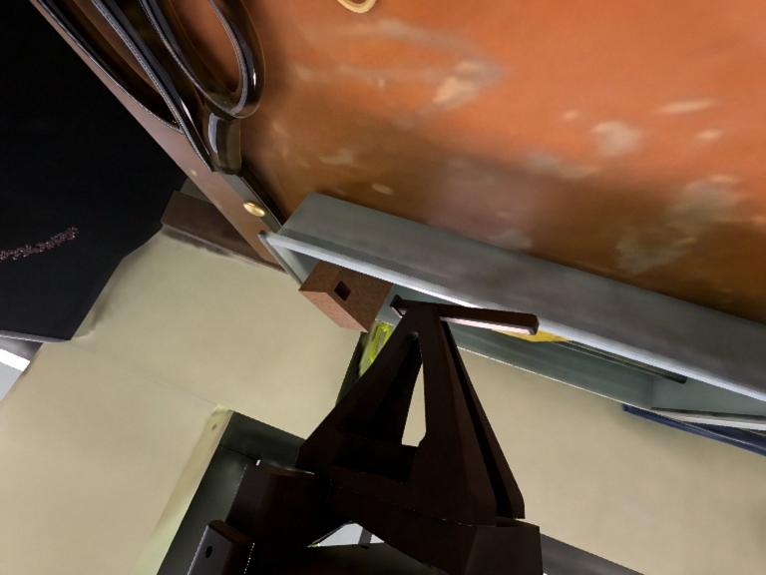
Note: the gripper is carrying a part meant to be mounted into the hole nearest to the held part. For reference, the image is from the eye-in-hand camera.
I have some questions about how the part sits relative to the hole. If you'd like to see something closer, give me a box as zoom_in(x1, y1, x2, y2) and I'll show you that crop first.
zoom_in(250, 190, 440, 380)
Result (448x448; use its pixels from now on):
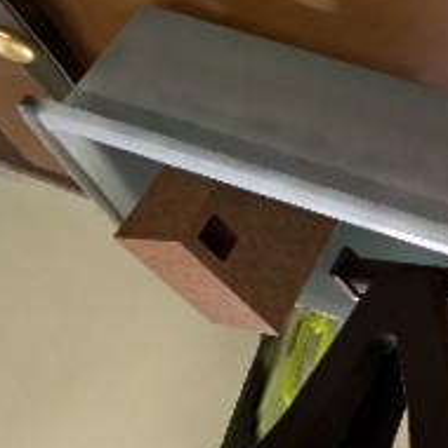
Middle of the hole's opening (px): x=218, y=238
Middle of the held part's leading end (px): x=346, y=272
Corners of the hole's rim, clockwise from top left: x=213, y=212, x=239, y=238, x=223, y=263, x=196, y=237
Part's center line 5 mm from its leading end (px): x=363, y=275
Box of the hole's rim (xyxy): [196, 212, 239, 263]
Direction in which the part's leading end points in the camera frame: [-0.70, -0.06, 0.71]
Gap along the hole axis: 5.5 cm
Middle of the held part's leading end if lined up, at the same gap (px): x=367, y=246
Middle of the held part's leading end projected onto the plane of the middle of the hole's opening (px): x=197, y=259
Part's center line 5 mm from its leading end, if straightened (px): x=363, y=274
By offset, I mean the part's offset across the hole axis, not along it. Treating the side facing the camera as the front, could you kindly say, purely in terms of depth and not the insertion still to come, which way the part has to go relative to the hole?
Toward the back
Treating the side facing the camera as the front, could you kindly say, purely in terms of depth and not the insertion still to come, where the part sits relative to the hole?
In front of it
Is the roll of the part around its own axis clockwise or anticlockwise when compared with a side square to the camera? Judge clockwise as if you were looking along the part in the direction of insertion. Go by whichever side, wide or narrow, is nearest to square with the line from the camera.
Clockwise
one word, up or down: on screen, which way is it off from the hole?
down
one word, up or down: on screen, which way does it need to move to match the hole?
up
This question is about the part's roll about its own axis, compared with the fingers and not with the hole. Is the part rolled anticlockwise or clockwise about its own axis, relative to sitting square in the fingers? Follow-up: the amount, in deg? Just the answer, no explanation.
Clockwise, 5.5°
